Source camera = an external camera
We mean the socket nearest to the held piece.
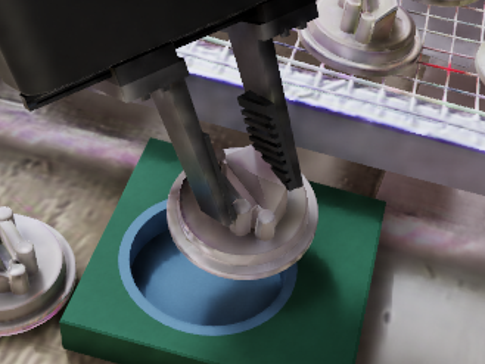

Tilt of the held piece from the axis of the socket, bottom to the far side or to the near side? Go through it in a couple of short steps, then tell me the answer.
If it were straight, the held piece would be seen about 41° from end-on
It's seen about 32° from end-on
Its top leans 41 - 32 = 9° to the near side, so its bottom points to the far side
Final answer: Far side

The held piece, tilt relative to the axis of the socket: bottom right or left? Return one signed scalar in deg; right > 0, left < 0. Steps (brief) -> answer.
Bottom at (242, 214)
20 mm back along its center line: (244, 189)
If it were straight, that would be at (248, 183)
The difference has a component of 2.7 px left
At about 2.34 px/mm, that's 2.7 / 2.34 = 1.2 mm
Its top leans asin(1.2 / 20) = 3° that way, so its bottom points right
Final answer: +3

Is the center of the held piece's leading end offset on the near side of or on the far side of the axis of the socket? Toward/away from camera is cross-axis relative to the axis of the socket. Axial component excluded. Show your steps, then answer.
Bottom at (242, 214), socket at (209, 259)
Gap along the axis ≈ 23.4 mm
Pushed straight in, it lands at (237, 246)
Its miss has a component of 17.2 px to the far side
Scale that way ≈ 1.68 px/mm
Offset = 17.2 / 1.68 = 10.2 mm
Final answer: Far side

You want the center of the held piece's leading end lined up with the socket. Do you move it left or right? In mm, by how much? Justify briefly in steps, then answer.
Bottom at (242, 214), socket at (209, 259)
Gap along the axis ≈ 23.4 mm
Pushed straight in, it lands at (237, 246)
Its miss has a component of 25.3 px right
Scale that way ≈ 2.15 px/mm
Offset = 25.3 / 2.15 = 11.8 mm
Final answer: 11.8 mm left

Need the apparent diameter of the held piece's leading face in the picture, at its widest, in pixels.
150

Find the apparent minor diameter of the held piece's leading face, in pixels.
127

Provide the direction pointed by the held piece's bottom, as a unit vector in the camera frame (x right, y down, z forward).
[-0.09, 0.48, 0.87]

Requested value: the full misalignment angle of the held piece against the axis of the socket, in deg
10

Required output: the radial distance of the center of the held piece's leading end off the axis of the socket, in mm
15.6
